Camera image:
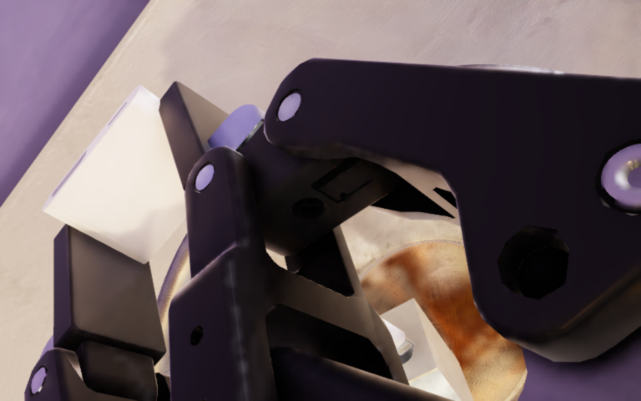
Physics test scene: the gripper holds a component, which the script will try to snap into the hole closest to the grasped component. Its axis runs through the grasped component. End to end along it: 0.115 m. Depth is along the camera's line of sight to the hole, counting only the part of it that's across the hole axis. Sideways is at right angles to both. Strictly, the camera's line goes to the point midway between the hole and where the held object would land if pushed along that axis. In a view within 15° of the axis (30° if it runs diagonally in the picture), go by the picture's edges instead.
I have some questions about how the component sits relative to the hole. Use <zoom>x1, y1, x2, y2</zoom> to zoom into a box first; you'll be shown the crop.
<zoom>370, 280, 480, 390</zoom>
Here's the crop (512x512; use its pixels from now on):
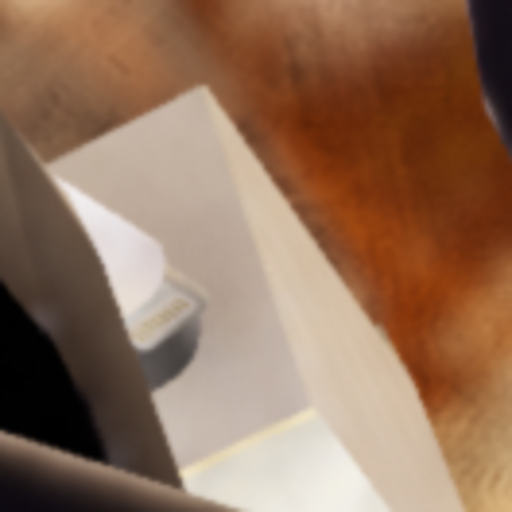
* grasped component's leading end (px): (178, 324)
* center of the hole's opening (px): (118, 350)
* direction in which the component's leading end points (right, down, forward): [0.70, 0.52, 0.49]

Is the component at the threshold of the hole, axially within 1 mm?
yes
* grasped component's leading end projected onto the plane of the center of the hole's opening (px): (182, 329)

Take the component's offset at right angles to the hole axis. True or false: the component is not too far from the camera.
True

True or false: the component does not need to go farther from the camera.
False

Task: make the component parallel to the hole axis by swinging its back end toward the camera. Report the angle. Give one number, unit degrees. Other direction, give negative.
-3

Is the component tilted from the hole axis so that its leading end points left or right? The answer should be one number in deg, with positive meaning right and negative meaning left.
15

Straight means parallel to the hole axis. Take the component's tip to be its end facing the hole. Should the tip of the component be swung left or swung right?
It should be swung left.
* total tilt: 15 deg
